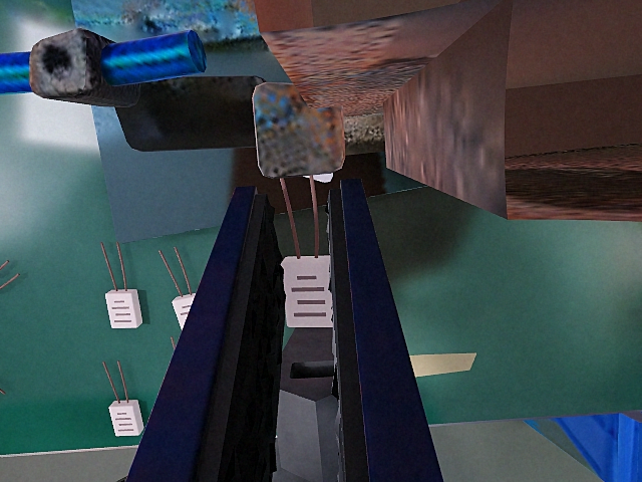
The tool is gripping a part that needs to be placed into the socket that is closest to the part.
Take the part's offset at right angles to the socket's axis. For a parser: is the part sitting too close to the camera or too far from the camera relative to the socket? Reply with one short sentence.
It is too close to the camera.

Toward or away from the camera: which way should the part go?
Away from the camera

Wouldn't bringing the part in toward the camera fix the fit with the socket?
No

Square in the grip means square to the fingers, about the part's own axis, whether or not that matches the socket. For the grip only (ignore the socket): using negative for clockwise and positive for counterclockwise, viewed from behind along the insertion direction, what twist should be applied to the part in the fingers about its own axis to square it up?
7°

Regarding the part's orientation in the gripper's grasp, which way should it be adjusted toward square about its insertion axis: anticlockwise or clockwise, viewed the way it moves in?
Anticlockwise

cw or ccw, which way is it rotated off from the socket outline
cw
